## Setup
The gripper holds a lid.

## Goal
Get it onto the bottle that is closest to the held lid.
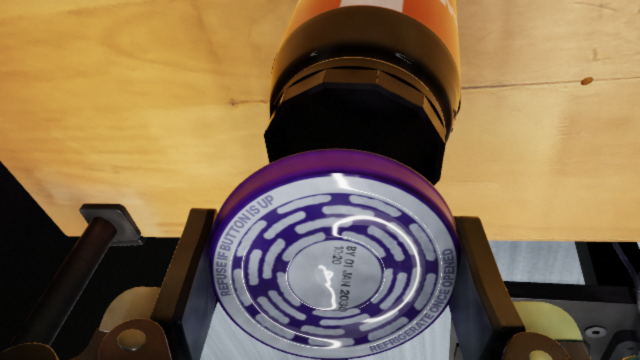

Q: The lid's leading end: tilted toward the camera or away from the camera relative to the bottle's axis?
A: away

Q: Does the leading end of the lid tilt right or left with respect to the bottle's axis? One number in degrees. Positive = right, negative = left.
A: -8

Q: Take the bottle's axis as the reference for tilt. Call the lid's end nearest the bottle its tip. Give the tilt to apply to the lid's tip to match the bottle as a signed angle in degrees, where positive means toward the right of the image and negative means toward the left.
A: +8°
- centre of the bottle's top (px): (352, 157)
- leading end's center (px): (334, 255)
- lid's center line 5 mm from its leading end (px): (334, 267)
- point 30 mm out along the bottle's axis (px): (339, 228)
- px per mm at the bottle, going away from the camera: 2.2
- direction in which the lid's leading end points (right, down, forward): [0.00, -0.53, 0.85]
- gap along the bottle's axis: 39 mm
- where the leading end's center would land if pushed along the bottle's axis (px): (351, 158)
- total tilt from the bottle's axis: 17°
